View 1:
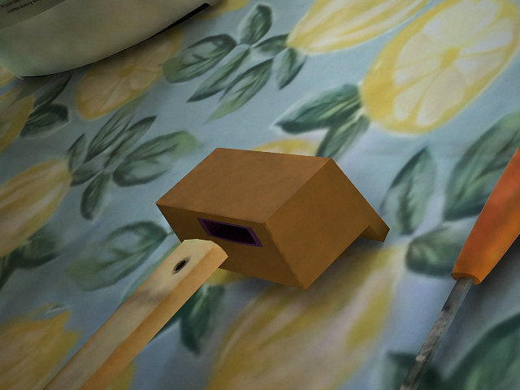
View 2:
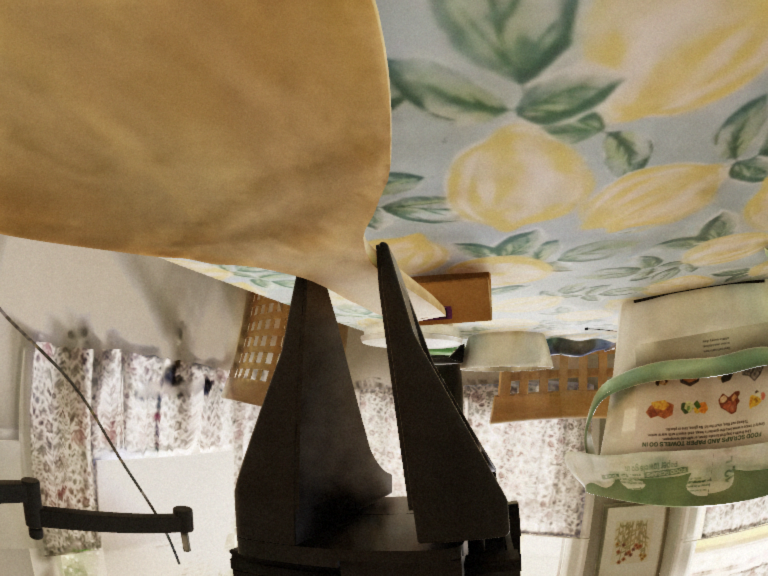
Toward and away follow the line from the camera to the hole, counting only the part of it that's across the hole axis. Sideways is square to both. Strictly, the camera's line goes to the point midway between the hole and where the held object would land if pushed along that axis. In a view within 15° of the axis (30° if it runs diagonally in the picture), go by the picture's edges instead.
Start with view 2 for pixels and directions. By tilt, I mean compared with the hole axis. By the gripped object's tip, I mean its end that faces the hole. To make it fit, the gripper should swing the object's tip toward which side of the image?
Right
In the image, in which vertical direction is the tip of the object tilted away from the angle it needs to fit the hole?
Down
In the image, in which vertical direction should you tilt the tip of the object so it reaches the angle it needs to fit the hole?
Up
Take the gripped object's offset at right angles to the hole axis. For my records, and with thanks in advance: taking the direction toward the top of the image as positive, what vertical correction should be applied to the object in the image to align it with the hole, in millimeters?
+1 mm
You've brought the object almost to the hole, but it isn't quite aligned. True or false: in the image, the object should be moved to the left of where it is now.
True
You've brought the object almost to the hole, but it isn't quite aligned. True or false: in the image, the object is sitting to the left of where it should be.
False
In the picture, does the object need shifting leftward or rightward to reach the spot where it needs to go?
It needs shifting leftward.
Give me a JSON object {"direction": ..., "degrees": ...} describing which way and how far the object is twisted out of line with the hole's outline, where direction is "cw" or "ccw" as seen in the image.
{"direction": "ccw", "degrees": 8}
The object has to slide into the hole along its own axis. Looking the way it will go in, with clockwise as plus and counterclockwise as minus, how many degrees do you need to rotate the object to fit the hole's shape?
+8°
